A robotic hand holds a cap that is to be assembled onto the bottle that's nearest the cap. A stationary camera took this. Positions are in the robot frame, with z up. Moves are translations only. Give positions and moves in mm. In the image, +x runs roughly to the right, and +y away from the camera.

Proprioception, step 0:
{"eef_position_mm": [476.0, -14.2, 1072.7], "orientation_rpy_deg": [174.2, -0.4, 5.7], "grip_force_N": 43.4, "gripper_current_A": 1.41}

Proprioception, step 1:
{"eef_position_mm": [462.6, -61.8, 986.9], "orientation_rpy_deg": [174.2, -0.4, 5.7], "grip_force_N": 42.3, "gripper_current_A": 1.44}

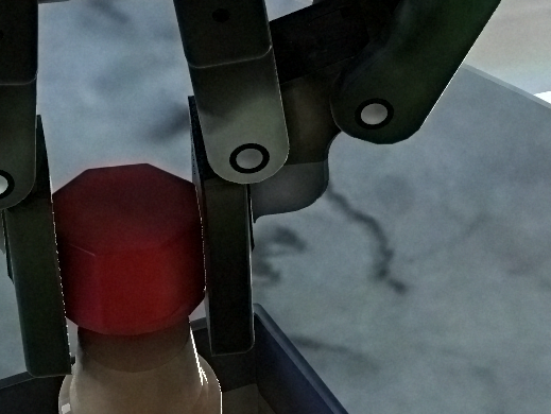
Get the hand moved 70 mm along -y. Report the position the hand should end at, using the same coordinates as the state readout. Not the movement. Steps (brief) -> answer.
Now at [462.6, -61.8, 986.9]
Move by [0.0, -70.0, 0.0]
x: 462.6 + 0.0 = 462.6
y: -61.8 - 70.0 = -131.8
z: 986.9 + 0.0 = 986.9
Answer: [462.6, -131.8, 986.9]
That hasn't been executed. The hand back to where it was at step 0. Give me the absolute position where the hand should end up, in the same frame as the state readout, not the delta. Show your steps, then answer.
Now at [462.6, -61.8, 986.9]
Move by [13.4, 47.6, 85.8]
x: 462.6 + 13.4 = 476.0
y: -61.8 + 47.6 = -14.2
z: 986.9 + 85.8 = 1072.7
Answer: [476.0, -14.2, 1072.7]
